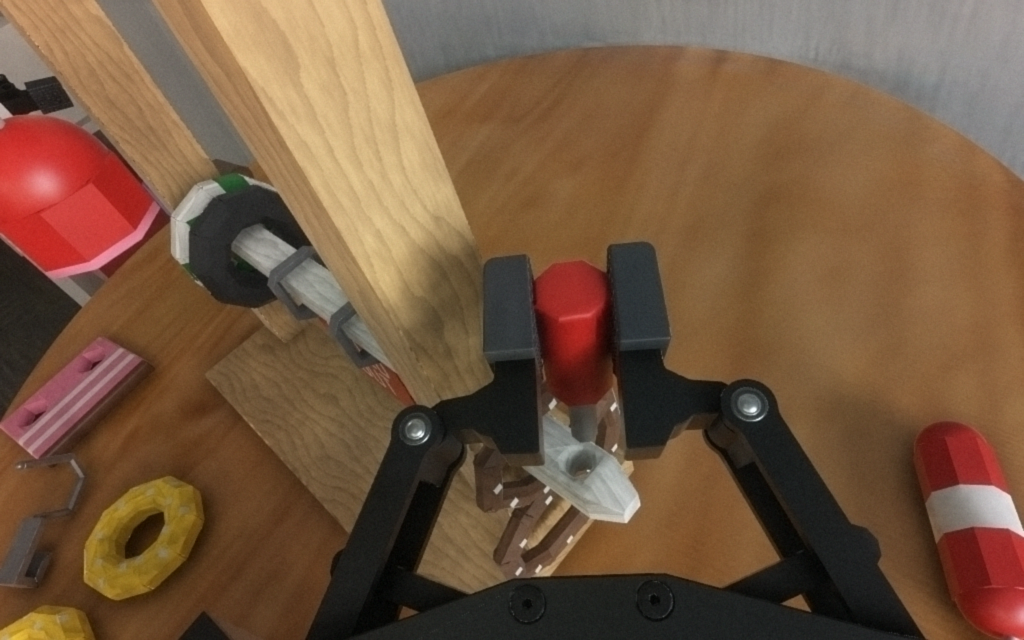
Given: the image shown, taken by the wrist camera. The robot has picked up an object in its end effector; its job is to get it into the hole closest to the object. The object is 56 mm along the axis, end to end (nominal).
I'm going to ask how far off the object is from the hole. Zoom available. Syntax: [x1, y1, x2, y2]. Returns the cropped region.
[510, 320, 690, 500]
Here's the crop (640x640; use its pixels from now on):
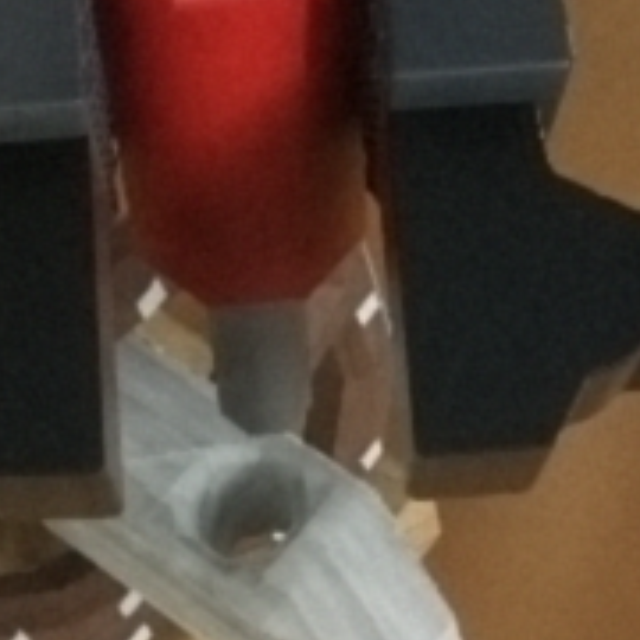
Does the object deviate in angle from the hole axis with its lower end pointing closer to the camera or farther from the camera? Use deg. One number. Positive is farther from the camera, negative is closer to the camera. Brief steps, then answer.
If it were straight, the object would be seen about 31° from end-on
It's seen about 26° from end-on
Its tail end leans 31 - 26 = 5° closer to the camera, so its lower end points farther from the camera
Answer: 5
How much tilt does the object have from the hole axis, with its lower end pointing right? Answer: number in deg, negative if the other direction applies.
-5
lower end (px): (266, 418)
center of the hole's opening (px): (239, 503)
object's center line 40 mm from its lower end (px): (234, 78)
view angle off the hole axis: 29 degrees
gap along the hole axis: 10.4 mm
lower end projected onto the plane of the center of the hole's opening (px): (289, 493)
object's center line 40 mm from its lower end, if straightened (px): (147, 39)
